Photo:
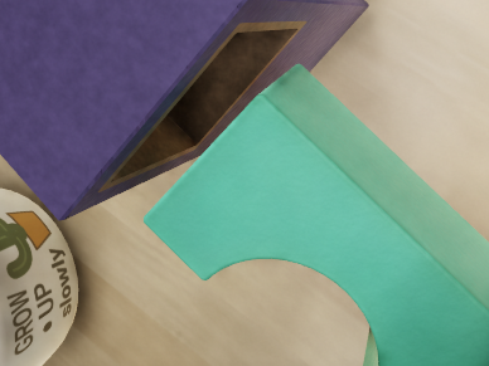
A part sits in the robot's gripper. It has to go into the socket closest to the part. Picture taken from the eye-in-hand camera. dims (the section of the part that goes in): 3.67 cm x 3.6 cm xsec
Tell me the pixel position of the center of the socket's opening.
(213, 98)

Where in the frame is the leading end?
(226, 134)

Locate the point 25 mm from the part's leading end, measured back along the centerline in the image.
(309, 215)

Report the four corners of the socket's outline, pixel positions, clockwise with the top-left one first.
(236, 32), (298, 28), (196, 145), (110, 182)

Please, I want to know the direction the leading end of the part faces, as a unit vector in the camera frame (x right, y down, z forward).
[-0.72, -0.69, 0.06]

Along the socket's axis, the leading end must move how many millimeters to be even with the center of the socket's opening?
9 mm

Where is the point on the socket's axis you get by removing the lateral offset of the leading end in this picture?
(239, 124)

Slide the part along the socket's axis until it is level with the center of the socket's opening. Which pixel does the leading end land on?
(199, 106)

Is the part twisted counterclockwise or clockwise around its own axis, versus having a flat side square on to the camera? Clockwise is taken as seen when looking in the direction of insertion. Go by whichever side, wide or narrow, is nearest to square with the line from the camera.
counterclockwise

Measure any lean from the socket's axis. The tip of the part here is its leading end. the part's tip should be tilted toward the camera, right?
no

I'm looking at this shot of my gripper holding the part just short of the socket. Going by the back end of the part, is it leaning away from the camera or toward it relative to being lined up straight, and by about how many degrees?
Away from the camera, 7°
